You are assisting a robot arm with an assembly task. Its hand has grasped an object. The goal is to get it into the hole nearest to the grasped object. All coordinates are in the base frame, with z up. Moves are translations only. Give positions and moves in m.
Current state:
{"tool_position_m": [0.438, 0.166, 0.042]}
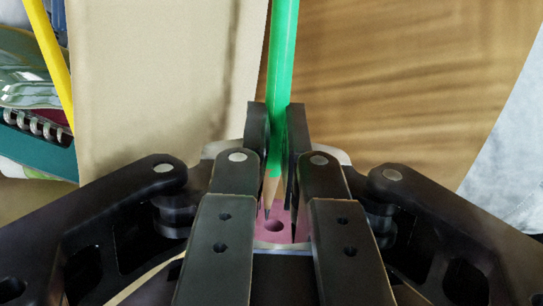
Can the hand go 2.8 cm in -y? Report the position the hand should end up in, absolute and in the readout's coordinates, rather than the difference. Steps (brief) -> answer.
Now at [0.438, 0.166, 0.042]
Move by [0.000, -0.028, 0.000]
x: 0.438 + 0.000 = 0.438
y: 0.166 - 0.028 = 0.138
z: 0.042 + 0.000 = 0.042
So: [0.438, 0.138, 0.042]
